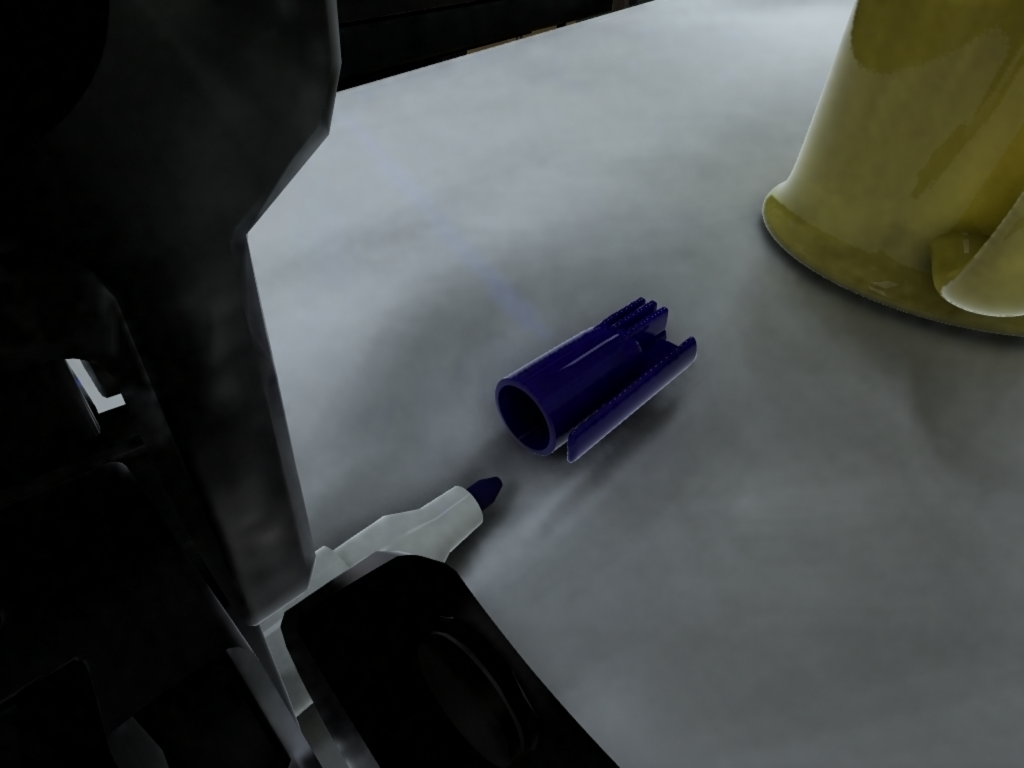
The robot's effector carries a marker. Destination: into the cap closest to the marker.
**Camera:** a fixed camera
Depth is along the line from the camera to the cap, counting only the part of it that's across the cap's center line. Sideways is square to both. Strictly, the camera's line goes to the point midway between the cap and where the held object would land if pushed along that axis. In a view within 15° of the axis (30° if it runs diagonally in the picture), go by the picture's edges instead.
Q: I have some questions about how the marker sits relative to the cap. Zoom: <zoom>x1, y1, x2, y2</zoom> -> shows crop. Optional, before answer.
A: <zoom>380, 330, 640, 590</zoom>
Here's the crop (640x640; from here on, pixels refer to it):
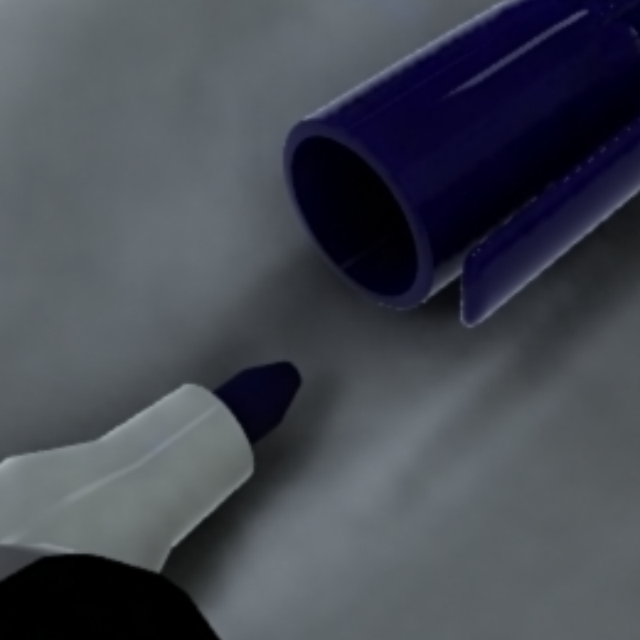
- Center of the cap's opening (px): (352, 217)
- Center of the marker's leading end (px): (296, 369)
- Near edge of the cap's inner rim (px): (388, 187)
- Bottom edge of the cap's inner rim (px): (405, 293)
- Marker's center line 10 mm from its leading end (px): (186, 453)
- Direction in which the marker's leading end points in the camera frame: [0.69, -0.43, 0.59]
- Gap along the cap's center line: 0.0099 m
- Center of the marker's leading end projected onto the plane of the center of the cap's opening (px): (398, 293)
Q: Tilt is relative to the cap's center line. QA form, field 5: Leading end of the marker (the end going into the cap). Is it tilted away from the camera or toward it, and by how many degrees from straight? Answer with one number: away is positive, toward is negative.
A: 6°
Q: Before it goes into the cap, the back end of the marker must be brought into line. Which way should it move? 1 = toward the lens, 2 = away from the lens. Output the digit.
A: 2
